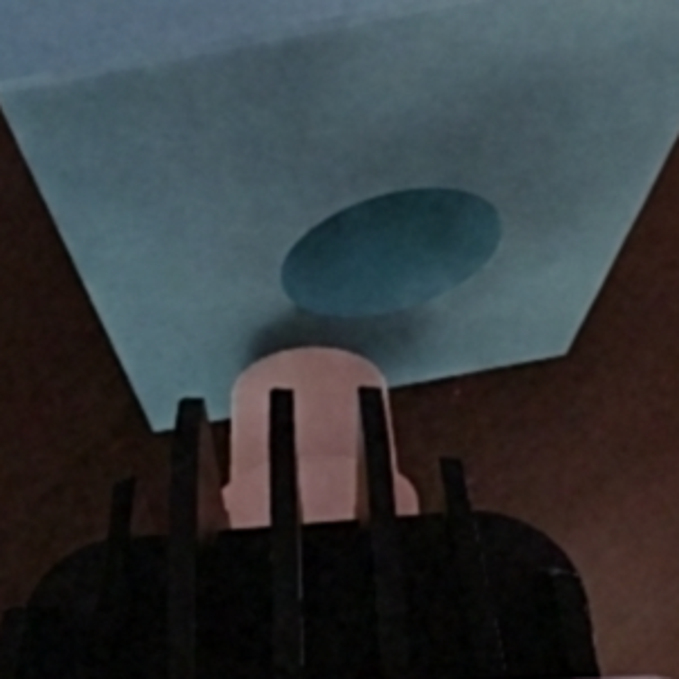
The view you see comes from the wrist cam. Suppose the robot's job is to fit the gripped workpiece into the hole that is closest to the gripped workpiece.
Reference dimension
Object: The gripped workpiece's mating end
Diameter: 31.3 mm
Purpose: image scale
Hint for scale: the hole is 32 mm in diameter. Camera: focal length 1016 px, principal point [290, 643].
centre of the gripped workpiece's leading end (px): [308, 389]
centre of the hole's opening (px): [390, 258]
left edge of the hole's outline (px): [281, 286]
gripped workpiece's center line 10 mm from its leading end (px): [311, 444]
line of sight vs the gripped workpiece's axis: 58 degrees
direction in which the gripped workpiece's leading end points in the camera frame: [-0.04, -0.95, 0.31]
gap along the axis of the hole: 0.89 cm
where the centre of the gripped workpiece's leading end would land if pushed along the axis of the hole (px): [298, 337]
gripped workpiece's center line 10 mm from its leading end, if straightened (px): [320, 447]

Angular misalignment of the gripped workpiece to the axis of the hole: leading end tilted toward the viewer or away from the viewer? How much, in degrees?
10 degrees away

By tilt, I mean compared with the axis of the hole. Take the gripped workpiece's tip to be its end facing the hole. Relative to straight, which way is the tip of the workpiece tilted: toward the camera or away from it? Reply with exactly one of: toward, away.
away

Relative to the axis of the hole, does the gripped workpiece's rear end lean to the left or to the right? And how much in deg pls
6 degrees left

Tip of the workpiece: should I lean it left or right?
Left.

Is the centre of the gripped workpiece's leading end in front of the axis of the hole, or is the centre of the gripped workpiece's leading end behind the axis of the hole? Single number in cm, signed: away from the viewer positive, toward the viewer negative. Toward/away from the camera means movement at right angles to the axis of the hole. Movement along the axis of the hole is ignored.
1.72

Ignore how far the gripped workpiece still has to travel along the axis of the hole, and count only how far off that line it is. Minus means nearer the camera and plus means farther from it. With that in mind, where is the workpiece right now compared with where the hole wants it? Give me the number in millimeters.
+17.2 mm
